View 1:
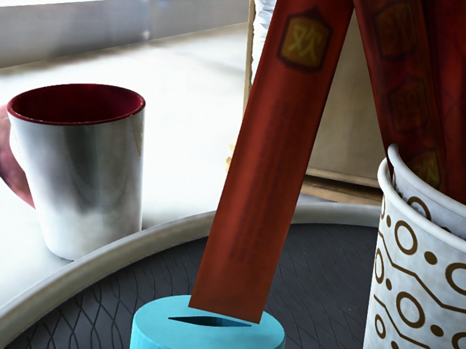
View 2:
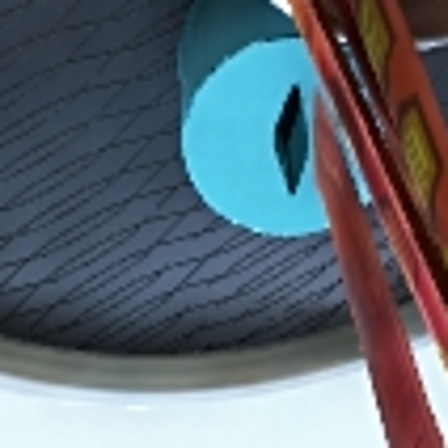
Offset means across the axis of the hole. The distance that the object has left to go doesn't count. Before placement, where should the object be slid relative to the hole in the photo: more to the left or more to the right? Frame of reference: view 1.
It should be slid more to the left.
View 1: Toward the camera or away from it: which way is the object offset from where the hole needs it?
Toward
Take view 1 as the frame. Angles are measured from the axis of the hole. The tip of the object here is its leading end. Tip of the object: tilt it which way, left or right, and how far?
9° to the right
